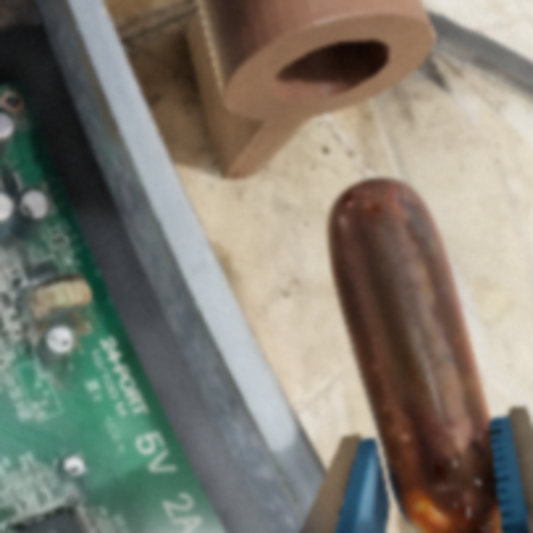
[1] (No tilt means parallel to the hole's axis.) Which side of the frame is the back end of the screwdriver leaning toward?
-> Left
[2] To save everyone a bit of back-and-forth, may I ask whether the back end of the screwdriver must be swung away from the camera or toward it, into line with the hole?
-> Away
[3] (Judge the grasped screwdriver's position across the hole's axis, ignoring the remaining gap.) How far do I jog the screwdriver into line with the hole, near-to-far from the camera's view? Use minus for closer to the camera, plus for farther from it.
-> -5 mm
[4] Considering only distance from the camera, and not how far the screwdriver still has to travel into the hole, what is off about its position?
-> It is too far from the camera
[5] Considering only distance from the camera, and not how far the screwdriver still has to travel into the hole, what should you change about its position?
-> Move it closer to the camera
